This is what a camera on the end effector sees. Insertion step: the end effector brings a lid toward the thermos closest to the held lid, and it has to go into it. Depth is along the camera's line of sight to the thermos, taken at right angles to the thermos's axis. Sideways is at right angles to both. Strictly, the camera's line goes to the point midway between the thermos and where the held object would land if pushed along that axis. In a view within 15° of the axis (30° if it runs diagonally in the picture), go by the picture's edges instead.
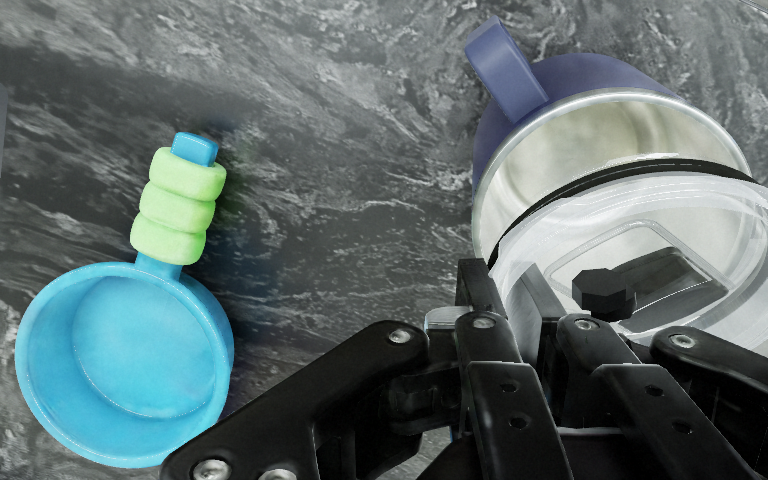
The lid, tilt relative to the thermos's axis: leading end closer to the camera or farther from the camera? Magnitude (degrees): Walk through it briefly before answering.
Leading end at (619, 254)
20 mm back along its center line: (639, 306)
If it were straight, that would be at (634, 286)
The difference has a component of 22.8 px farther from the camera
At about 3.14 px/mm, that's 22.8 / 3.14 = 7.3 mm
Its back end leans asin(7.3 / 20) = 21° that way, so its leading end points closer to the camera
=> closer, 21°
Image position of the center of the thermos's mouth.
(607, 228)
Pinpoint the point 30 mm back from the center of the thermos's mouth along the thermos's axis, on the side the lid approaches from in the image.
(628, 270)
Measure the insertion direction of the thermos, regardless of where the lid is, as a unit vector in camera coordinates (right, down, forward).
[0.14, -0.42, 0.90]
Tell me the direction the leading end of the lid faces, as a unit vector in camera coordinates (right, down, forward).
[0.00, -0.71, 0.71]
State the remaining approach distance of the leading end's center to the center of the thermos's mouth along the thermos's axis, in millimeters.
18.5 mm
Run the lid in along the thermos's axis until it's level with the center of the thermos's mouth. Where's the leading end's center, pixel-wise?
(606, 229)
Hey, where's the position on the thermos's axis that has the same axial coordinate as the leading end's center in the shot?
(619, 252)
